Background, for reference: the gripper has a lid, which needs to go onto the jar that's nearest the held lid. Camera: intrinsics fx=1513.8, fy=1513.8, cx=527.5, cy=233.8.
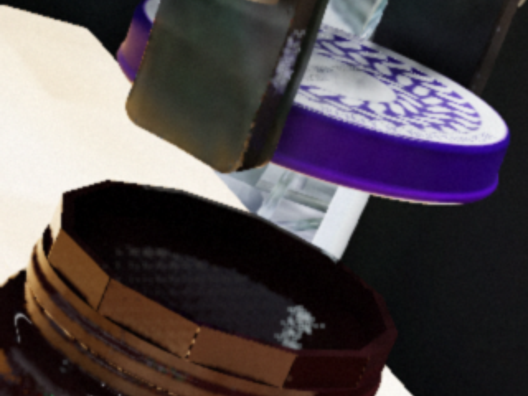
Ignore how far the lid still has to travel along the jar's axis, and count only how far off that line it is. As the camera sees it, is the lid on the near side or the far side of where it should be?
the far side

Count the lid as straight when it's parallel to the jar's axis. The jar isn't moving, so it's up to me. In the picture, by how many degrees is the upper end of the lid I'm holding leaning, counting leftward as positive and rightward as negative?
3.8°

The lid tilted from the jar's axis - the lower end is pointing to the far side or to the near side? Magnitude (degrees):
1.0° to the far side

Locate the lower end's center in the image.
[311, 118]

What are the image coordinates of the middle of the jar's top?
[233, 264]

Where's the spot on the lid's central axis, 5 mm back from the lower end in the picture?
[321, 91]

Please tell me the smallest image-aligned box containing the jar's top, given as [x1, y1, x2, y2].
[60, 180, 397, 356]

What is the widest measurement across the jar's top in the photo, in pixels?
361

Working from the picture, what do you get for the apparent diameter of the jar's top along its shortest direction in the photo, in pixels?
123

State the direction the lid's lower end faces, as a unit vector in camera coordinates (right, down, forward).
[-0.36, 0.89, 0.27]

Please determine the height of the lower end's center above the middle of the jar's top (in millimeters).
26

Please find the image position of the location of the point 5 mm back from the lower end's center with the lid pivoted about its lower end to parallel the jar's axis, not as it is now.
[323, 91]
